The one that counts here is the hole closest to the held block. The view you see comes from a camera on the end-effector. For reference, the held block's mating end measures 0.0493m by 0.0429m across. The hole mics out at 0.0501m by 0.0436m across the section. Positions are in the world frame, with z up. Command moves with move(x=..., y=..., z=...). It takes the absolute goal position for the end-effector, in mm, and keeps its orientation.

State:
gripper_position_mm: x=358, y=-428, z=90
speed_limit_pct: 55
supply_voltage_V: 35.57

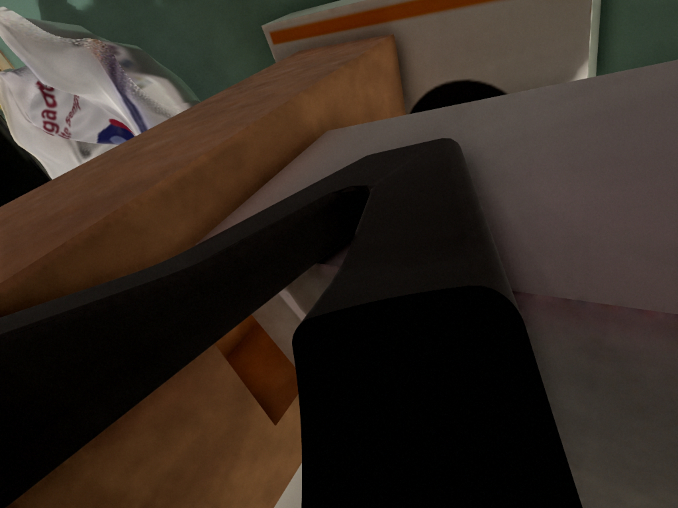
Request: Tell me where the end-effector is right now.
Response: x=358, y=-428, z=90

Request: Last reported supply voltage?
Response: 35.57 V
